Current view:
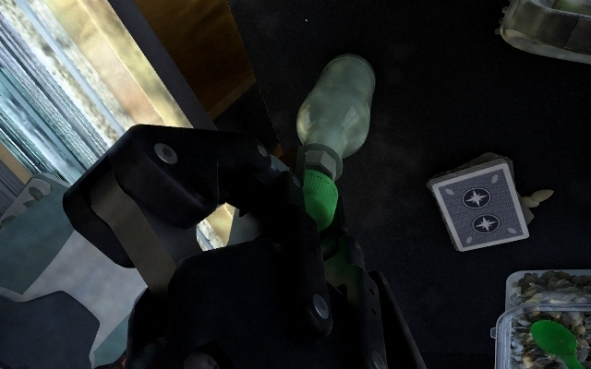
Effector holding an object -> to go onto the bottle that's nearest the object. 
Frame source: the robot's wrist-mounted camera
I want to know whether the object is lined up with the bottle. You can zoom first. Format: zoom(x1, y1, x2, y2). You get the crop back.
zoom(250, 130, 350, 230)
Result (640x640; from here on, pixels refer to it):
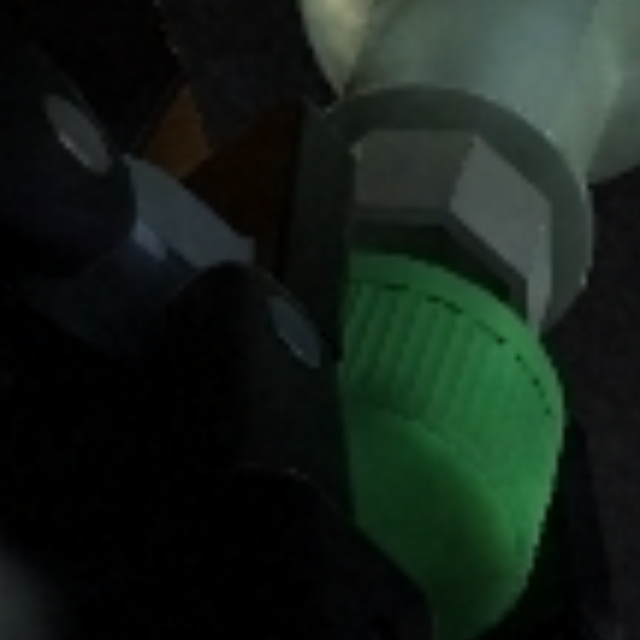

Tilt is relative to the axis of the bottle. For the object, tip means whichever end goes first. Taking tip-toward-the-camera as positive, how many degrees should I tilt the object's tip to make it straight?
-5 degrees

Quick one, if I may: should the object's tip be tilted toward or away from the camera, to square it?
Away

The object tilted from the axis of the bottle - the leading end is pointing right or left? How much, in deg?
0°
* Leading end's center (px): [386, 397]
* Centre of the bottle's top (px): [400, 318]
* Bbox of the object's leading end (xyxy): [214, 250, 563, 531]
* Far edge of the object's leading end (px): [344, 517]
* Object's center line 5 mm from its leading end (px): [371, 441]
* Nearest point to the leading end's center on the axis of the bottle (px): [374, 390]
